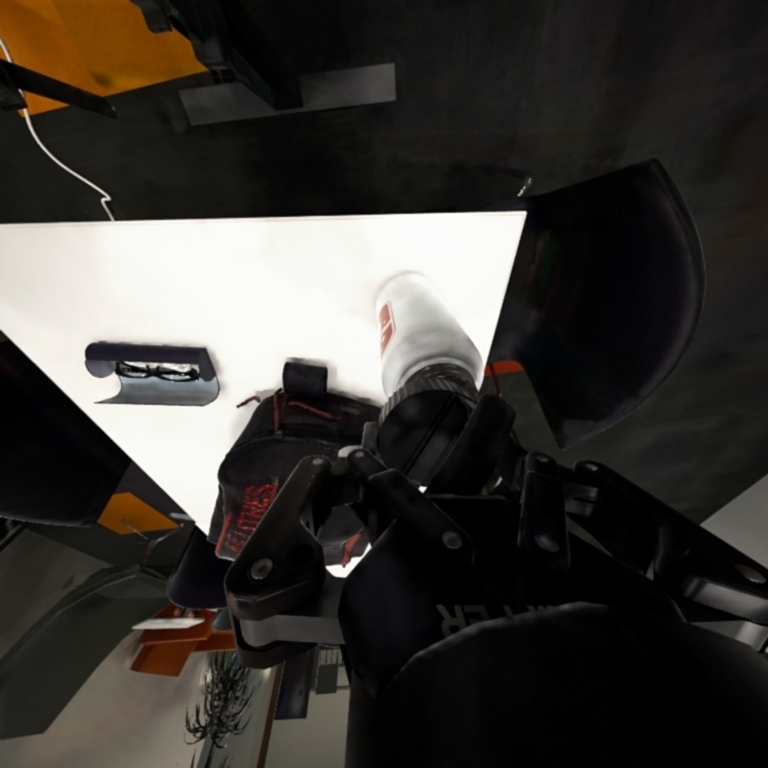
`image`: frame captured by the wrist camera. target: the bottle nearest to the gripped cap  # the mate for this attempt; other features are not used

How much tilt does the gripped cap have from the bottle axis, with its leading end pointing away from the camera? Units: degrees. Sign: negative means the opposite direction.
16.9

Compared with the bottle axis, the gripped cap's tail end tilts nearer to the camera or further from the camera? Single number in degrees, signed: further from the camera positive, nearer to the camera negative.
-16.9

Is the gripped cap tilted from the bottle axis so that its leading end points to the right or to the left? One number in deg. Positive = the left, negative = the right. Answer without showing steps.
3.4

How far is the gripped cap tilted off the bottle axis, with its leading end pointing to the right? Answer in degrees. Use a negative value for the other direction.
-3.4

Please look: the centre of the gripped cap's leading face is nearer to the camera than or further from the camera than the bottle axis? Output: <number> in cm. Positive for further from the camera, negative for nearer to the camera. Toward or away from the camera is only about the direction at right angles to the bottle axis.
-0.87

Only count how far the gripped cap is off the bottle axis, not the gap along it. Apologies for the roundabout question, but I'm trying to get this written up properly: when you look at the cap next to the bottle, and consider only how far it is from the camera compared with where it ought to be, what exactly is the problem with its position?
It's too close to the camera

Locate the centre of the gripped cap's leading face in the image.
(428, 424)

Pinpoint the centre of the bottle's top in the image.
(441, 405)

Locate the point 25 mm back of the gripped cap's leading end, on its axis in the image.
(435, 444)

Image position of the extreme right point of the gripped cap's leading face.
(476, 409)

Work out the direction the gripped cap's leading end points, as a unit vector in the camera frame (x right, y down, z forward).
[0.00, -0.34, 0.94]

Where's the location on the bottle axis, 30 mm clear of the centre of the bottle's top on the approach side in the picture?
(451, 435)

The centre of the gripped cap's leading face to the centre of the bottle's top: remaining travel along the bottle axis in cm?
2.26 cm

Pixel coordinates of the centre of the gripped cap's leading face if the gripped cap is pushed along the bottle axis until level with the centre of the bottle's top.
(422, 402)
